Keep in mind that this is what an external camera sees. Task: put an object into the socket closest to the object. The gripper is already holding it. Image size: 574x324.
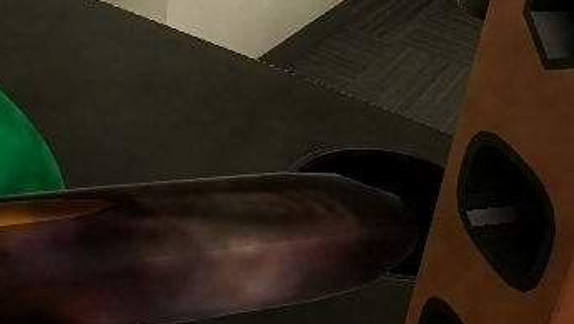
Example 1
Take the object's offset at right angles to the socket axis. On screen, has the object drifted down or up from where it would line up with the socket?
Down

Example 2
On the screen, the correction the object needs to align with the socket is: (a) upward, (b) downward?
(a) upward

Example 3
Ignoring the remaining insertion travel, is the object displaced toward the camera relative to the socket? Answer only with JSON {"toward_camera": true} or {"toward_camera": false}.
{"toward_camera": false}

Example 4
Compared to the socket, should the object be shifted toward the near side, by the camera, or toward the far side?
Toward the near side, 5.5 mm.

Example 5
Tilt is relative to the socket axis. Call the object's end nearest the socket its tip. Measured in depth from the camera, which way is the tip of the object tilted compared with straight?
Away from the camera

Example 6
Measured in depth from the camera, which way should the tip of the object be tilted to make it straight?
Toward the camera

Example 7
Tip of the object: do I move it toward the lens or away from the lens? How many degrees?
Toward the lens, 4°
